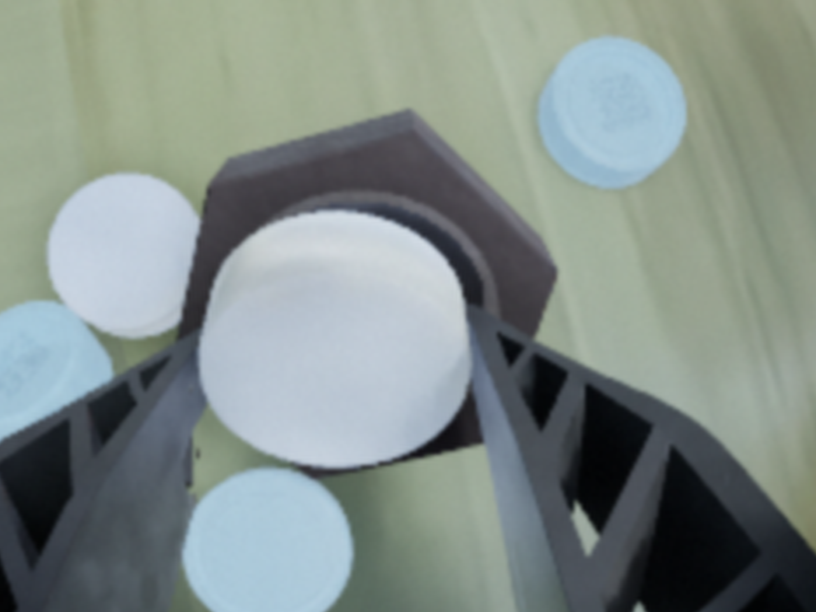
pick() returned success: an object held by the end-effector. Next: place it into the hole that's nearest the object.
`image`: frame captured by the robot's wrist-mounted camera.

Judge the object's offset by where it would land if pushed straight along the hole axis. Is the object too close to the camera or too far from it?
Too close
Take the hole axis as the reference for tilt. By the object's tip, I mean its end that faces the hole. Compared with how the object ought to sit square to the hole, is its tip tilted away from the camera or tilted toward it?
Toward it
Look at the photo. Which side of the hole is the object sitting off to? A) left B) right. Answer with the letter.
A
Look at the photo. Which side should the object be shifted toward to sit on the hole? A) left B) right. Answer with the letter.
B
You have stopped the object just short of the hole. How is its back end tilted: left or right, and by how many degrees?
Right, 3°
